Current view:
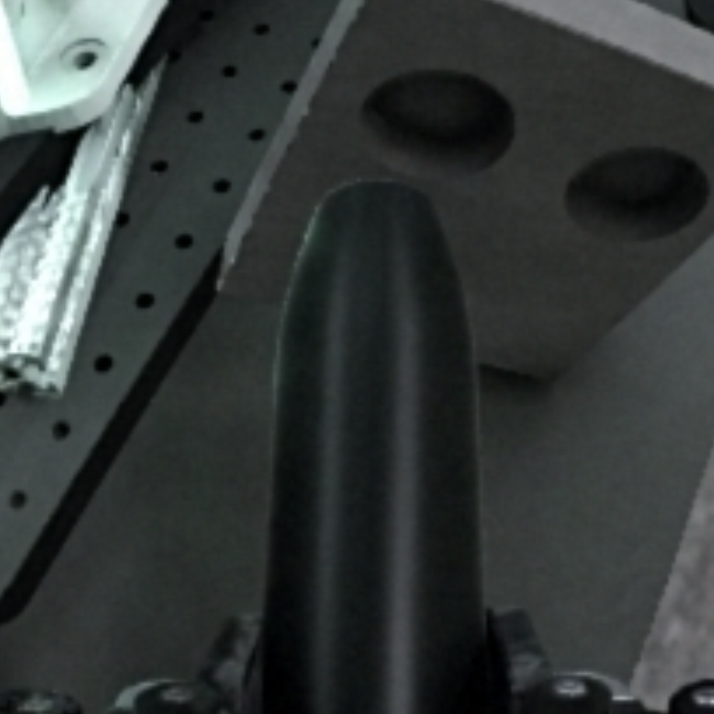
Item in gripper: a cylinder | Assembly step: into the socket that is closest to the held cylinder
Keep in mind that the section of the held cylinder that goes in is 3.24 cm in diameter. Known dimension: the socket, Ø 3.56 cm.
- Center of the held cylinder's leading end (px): [376, 209]
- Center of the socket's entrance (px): [436, 127]
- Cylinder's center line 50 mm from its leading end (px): [375, 434]
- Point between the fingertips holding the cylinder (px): [373, 664]
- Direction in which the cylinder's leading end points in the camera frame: [0.01, -0.87, 0.49]
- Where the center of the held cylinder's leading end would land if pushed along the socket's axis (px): [383, 122]
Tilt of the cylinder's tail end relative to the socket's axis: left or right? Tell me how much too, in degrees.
Right, 4°
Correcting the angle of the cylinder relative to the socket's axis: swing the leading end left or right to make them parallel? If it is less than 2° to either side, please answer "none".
Right
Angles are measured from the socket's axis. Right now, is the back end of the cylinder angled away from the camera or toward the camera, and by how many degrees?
Away from the camera, 6 degrees
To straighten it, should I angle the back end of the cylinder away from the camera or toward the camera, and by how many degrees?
Toward the camera, 6 degrees
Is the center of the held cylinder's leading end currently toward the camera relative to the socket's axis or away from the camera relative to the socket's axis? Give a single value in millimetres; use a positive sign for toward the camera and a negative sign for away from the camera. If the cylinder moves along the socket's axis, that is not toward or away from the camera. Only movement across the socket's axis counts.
0
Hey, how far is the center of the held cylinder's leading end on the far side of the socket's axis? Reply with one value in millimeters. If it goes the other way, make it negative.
0
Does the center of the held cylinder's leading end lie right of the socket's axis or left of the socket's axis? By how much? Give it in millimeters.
Left, 12 mm
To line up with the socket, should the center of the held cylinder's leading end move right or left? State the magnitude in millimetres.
Right, 12 mm
